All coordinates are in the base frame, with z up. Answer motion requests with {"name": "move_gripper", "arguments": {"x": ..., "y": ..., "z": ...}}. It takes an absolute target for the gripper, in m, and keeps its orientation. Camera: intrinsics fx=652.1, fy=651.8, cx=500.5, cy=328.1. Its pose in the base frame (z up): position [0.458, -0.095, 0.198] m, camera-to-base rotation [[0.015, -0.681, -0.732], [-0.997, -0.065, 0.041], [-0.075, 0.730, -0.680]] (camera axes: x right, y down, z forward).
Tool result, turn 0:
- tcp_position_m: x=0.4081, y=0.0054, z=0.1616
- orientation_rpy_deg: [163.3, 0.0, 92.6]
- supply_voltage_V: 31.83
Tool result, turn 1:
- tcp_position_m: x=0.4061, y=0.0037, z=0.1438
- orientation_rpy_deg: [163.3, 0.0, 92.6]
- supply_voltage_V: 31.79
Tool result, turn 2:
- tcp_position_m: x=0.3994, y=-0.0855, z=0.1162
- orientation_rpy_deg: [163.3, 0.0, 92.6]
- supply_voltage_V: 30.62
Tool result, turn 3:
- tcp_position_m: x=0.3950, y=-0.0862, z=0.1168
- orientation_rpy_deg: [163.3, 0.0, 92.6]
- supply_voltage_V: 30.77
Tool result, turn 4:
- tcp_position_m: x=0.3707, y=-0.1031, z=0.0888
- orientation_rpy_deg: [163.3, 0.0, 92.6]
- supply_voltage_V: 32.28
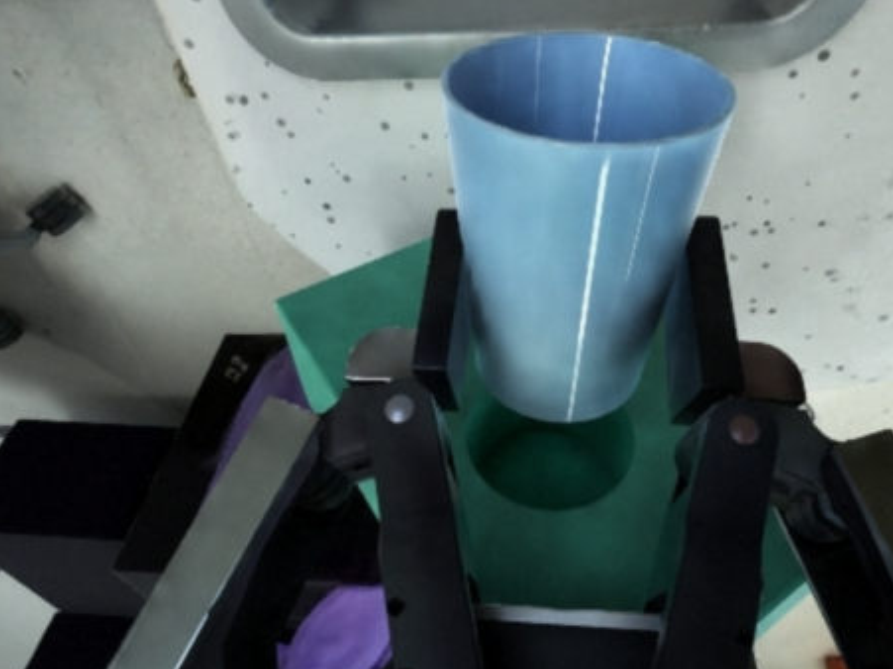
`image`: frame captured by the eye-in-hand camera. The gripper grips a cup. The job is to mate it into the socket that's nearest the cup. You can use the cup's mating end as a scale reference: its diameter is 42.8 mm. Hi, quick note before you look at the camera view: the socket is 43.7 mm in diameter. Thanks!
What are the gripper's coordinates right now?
x=0.3707, y=-0.1031, z=0.0888

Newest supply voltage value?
32.28 V

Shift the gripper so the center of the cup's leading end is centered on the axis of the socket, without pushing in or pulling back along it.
{"name": "move_gripper", "arguments": {"x": 0.3707, "y": -0.1030, "z": 0.0919}}

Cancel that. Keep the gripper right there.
{"name": "move_gripper", "arguments": {"x": 0.3707, "y": -0.1031, "z": 0.0888}}
